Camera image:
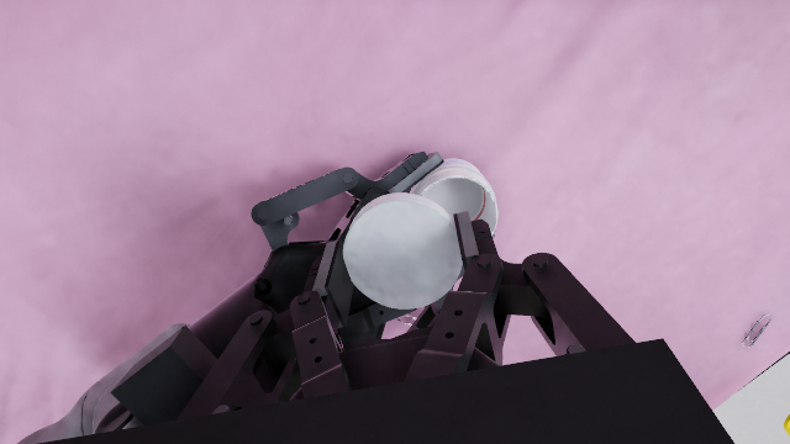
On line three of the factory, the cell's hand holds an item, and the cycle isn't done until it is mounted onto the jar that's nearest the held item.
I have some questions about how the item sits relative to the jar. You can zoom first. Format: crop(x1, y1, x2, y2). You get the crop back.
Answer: crop(210, 70, 560, 420)
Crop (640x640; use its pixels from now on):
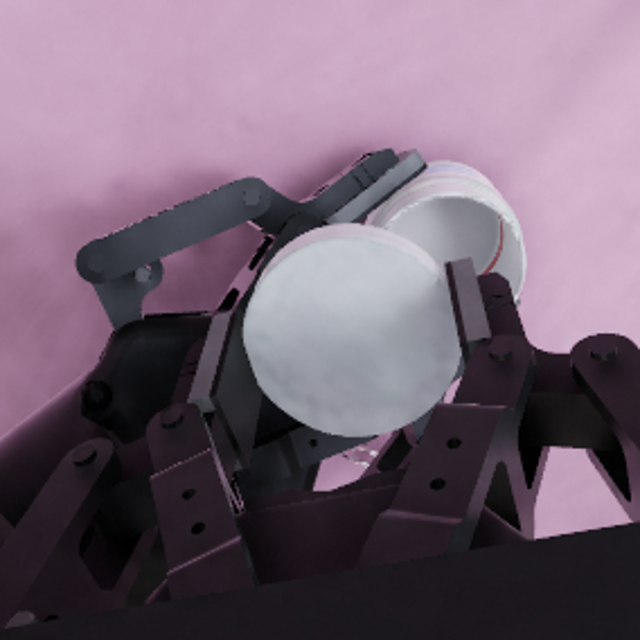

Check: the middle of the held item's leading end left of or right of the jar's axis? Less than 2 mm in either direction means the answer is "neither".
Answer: Left

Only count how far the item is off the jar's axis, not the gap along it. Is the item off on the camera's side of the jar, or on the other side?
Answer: the other side

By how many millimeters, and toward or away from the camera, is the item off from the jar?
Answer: 3.1 mm away from the camera.
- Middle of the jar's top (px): (446, 269)
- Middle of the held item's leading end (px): (353, 321)
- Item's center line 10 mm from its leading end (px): (350, 337)
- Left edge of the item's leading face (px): (252, 330)
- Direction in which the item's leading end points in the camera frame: [0.09, -0.35, 0.93]
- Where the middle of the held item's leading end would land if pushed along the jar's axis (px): (355, 290)
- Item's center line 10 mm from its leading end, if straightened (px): (352, 335)
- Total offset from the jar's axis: 27.3 mm
